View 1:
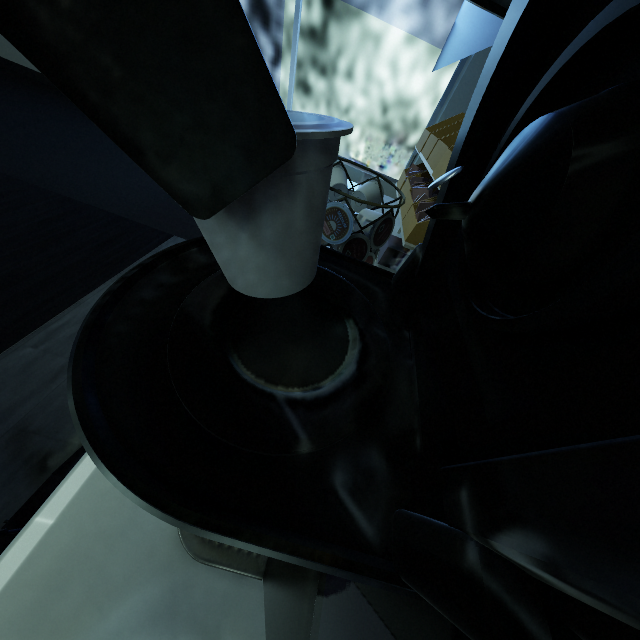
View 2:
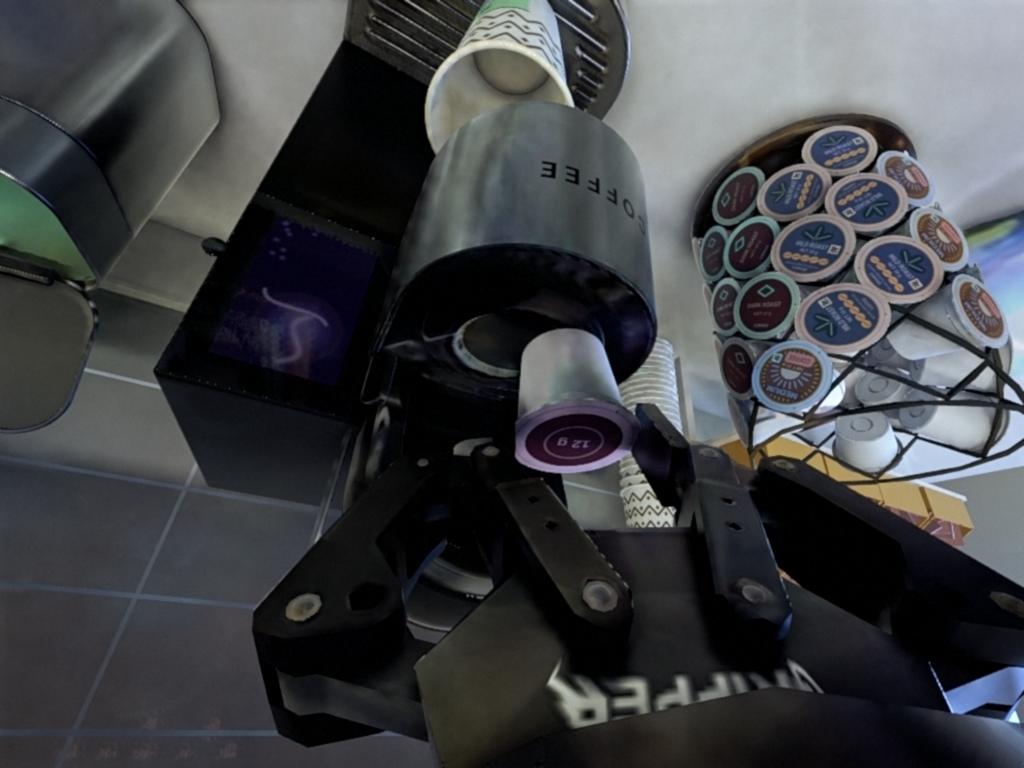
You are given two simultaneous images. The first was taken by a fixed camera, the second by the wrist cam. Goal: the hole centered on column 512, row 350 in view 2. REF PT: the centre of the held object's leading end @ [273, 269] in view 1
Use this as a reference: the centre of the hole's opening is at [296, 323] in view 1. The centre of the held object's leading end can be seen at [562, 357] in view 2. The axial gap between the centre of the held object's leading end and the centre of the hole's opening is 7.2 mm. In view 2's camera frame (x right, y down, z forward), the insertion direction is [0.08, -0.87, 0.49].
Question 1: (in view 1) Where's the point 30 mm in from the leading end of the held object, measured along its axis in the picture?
[259, 184]
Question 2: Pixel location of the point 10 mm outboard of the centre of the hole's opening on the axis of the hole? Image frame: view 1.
[300, 308]
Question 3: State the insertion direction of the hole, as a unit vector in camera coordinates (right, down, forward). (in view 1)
[-0.26, 0.57, 0.78]
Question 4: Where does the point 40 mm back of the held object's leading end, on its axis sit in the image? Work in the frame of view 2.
[572, 432]
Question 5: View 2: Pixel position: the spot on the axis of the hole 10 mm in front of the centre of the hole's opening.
[510, 368]
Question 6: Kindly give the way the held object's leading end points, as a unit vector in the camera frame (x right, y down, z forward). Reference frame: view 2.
[-0.02, -0.77, 0.64]
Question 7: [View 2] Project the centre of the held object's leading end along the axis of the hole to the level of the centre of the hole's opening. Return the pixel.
[563, 344]
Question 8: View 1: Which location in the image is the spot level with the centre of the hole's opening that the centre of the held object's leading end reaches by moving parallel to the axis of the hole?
[272, 281]
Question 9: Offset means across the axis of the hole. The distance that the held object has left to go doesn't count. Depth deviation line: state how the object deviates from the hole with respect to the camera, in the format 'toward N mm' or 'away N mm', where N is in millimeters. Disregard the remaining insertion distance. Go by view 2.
toward 7 mm
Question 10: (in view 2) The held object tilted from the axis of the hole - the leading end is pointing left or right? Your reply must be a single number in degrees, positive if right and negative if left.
-6
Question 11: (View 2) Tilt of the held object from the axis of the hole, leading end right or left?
left
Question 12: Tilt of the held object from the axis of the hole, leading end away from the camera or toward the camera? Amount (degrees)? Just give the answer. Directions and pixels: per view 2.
away, 11°
